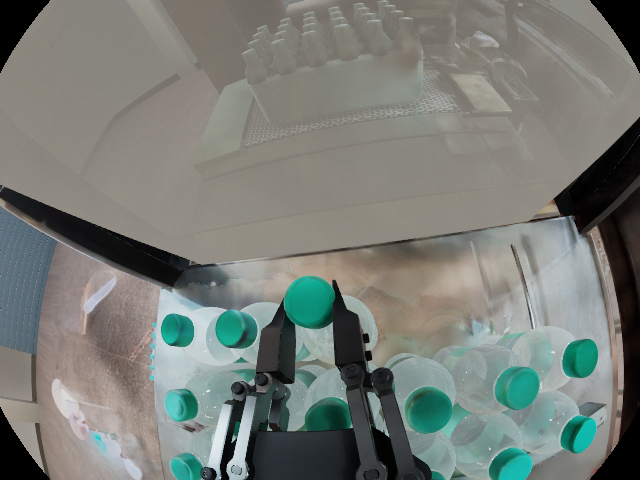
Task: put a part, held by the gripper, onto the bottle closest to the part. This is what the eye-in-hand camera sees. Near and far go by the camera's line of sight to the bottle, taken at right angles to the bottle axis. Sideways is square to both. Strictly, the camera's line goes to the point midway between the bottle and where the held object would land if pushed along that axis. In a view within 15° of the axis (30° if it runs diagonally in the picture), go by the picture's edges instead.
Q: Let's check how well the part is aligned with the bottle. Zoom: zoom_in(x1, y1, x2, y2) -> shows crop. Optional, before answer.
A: zoom_in(250, 250, 370, 370)
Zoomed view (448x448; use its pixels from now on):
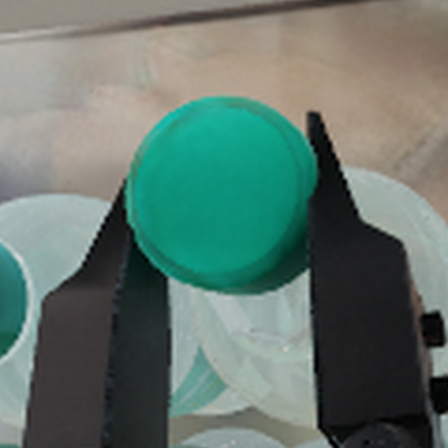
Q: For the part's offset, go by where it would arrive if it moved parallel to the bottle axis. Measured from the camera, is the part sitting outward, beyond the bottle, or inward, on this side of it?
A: Outward
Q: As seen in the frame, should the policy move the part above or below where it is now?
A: Below
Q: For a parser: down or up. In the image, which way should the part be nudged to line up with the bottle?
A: down
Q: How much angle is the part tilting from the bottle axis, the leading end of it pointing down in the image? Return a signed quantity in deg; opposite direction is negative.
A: -1
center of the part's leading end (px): [245, 205]
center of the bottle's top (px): [269, 276]
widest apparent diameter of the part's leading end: 182 px
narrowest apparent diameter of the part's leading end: 173 px
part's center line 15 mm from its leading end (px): [219, 191]
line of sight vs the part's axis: 17 degrees
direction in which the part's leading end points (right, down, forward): [0.24, 0.39, 0.89]
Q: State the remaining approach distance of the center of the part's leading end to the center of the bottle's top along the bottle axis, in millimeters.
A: Hard to tell from nearly end-on: probably 7 to 26 mm. A side view would help.
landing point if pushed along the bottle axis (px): [266, 219]
